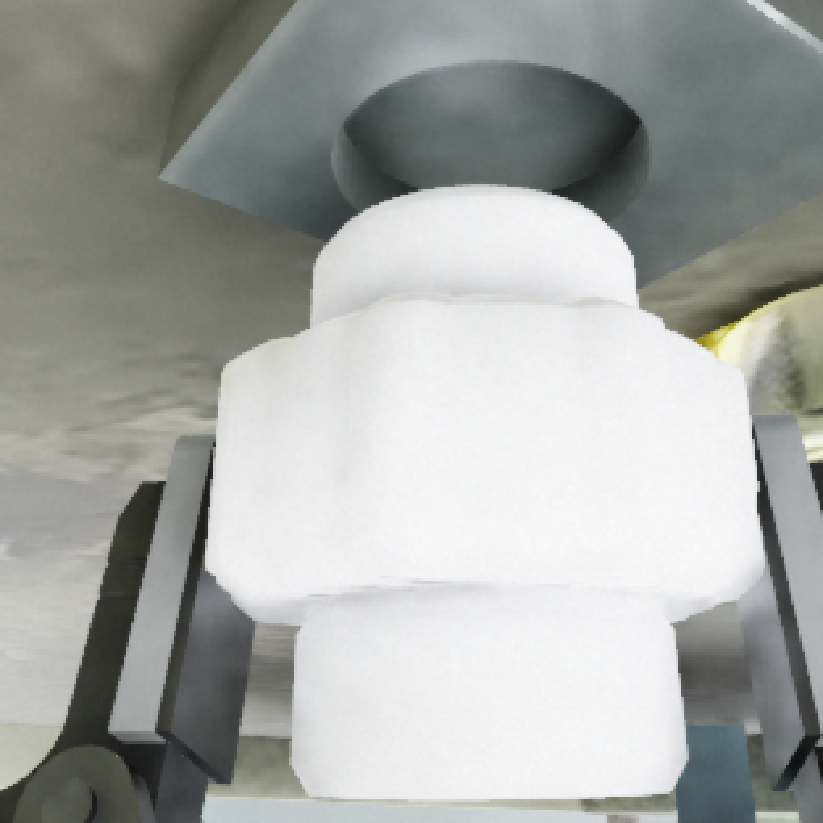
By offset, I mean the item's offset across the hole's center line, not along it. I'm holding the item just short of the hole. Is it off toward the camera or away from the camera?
It's off away from the camera.

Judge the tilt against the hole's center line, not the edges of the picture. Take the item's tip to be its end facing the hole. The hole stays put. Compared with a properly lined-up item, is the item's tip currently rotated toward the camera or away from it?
The tip is rotated 4° toward the camera.

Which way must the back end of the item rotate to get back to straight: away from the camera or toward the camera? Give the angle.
Toward the camera, 4°

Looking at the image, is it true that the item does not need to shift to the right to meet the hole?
No

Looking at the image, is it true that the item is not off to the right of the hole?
Yes

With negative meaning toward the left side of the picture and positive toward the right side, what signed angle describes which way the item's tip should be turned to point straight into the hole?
+2°

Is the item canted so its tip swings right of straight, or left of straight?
Left
